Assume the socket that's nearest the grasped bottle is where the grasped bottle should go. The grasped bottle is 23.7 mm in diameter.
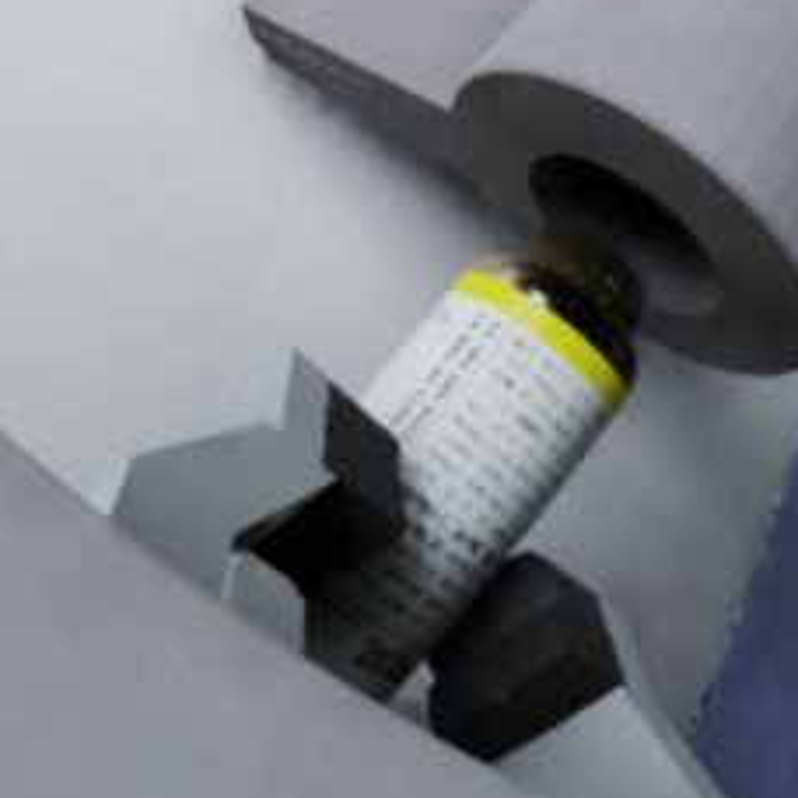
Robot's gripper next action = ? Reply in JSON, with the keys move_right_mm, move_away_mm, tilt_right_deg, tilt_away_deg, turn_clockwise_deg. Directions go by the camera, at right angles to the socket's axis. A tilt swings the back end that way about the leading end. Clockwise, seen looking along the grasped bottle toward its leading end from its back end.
{"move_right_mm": 0.1, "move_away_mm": -5.1, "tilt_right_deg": 0, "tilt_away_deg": -1, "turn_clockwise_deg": 0}
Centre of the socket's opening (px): (622, 238)
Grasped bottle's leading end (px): (597, 269)
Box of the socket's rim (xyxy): [528, 154, 723, 315]
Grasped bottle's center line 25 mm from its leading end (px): (466, 436)
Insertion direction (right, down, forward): [0.62, -0.71, 0.34]
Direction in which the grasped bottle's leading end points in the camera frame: [0.62, -0.72, 0.33]
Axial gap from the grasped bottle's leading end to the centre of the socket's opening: 3.0 mm
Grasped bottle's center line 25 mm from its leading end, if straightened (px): (465, 435)
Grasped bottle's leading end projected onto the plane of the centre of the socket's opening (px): (611, 251)
